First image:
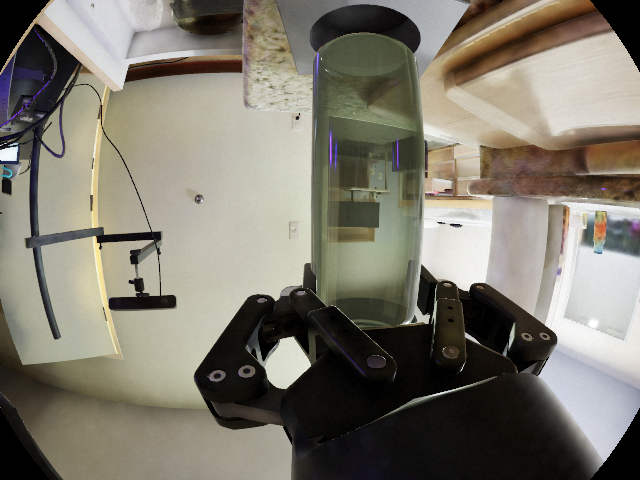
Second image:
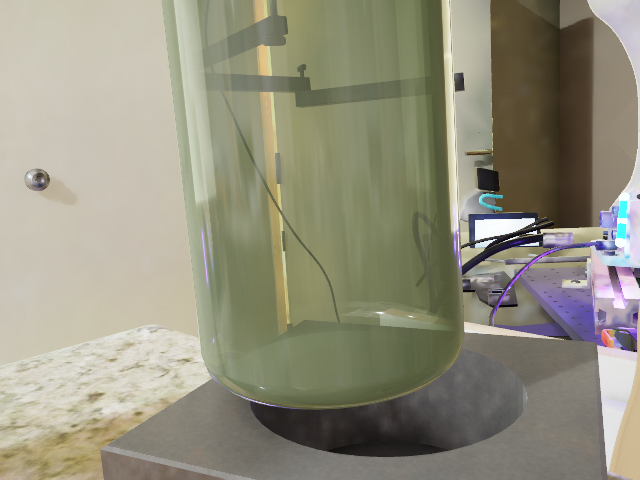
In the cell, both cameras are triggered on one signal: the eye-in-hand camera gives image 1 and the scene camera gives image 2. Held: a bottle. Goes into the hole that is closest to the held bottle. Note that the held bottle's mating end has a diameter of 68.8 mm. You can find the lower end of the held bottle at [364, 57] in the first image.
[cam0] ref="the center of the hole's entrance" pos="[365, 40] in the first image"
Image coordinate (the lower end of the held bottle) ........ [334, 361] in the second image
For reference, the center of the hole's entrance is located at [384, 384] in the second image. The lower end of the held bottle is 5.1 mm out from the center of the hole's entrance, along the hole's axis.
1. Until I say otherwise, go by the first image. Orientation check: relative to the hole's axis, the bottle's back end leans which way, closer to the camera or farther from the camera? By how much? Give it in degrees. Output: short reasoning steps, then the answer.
Leading end at [364, 57]
50 mm back along its center line: [367, 123]
If it were straight, that would be at [367, 123]
The difference has a component of 0.4 px farther from the camera
At about 0.52 px/mm, that's 0.4 / 0.52 = 0.8 mm
Its back end leans asin(0.8 / 50) = 1° that way, so its leading end points closer to the camera
Final answer: 1° farther
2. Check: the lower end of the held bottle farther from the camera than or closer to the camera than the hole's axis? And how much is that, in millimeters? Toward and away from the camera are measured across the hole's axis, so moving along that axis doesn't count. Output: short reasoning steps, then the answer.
The first image: leading end at [364, 57], hole at [365, 40]
The second image: leading end at [334, 361], hole at [384, 384]
Let g be the gap along the axis, d the offset away from the first image's camera, and s the offset to the right in the first image
s ≈ -1.0 mm
In the first image it looks 12.4 mm out along the axis: 0.78 g + 0.62 d = 12.4
In the second image it looks -13.1 mm across the axis (right is positive): -0.98 d - 0.21 s = -13.1
Solving: g = 5.1 mm, d = 13.6 mm
Final answer: 13.6 mm farther
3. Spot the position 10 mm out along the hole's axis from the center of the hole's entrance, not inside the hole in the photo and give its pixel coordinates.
[366, 52]
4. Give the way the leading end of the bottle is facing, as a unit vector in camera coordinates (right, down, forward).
[0.01, -0.99, -0.15]
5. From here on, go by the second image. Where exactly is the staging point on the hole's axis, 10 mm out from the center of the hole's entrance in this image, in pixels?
[382, 347]
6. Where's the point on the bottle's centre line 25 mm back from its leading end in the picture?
[326, 271]
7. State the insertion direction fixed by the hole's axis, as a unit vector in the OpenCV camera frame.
[0.06, 0.99, 0.14]
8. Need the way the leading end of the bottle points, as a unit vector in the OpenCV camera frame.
[0.08, 0.99, 0.14]
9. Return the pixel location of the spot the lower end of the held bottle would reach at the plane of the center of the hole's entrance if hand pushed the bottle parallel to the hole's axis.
[335, 379]
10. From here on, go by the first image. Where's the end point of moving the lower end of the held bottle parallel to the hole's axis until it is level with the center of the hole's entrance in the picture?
[364, 52]
